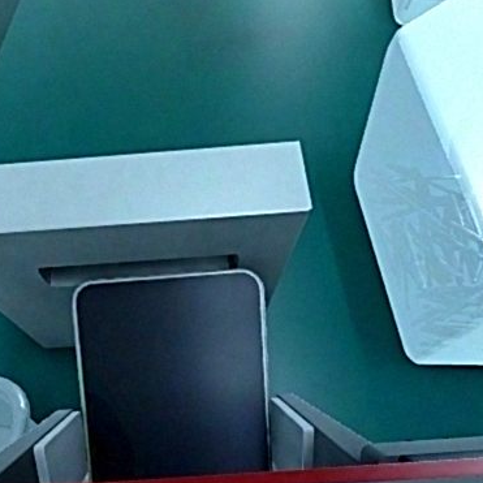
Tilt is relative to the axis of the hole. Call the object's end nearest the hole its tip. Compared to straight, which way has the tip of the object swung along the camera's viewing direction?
Toward the camera
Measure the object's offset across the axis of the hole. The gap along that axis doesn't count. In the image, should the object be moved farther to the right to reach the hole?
No
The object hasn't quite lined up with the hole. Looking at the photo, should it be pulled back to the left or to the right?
It should be pulled back to the left.
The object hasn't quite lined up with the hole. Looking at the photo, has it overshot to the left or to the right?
It has overshot to the right.
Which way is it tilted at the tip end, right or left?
left
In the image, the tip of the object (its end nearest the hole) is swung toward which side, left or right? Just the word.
left
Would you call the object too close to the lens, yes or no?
Yes
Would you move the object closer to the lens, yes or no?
No
